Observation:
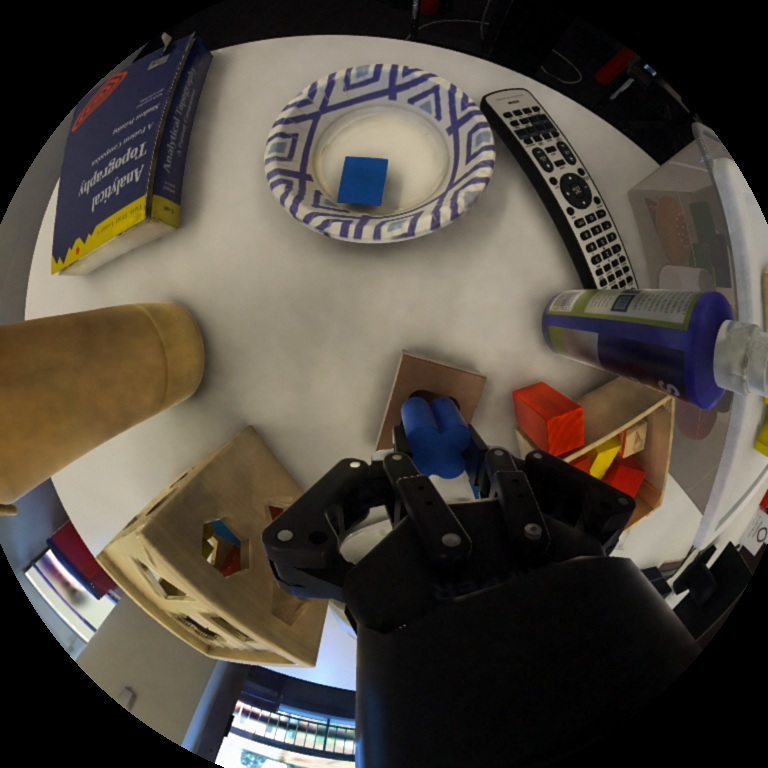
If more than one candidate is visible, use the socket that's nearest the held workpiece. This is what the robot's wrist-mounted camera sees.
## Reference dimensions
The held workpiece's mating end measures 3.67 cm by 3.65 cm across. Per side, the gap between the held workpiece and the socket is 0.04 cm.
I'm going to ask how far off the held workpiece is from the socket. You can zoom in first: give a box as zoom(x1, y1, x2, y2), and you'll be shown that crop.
zoom(370, 340, 490, 460)
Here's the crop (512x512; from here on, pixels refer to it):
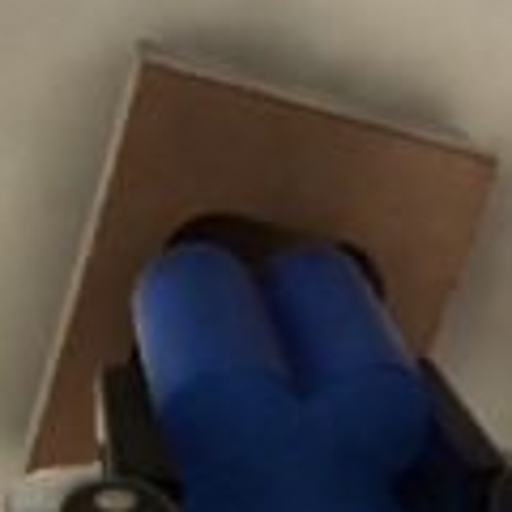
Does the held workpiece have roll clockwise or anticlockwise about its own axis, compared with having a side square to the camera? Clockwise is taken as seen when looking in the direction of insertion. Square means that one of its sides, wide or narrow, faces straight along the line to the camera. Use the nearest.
Clockwise
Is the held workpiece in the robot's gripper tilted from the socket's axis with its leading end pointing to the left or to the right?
Left
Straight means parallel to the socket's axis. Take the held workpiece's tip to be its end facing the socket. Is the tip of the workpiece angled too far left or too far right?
Too far left
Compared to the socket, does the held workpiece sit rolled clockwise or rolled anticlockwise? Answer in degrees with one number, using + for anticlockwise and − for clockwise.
13
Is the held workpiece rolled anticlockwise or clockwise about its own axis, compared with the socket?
Anticlockwise
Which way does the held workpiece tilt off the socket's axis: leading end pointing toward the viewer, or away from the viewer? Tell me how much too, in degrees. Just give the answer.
6° toward
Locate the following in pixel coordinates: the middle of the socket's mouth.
(256, 336)
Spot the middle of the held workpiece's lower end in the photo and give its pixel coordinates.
(245, 349)
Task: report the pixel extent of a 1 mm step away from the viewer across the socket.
5.7
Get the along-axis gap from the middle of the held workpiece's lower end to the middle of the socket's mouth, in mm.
4.5
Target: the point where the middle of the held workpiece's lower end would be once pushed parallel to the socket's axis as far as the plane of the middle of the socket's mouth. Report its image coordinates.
(242, 338)
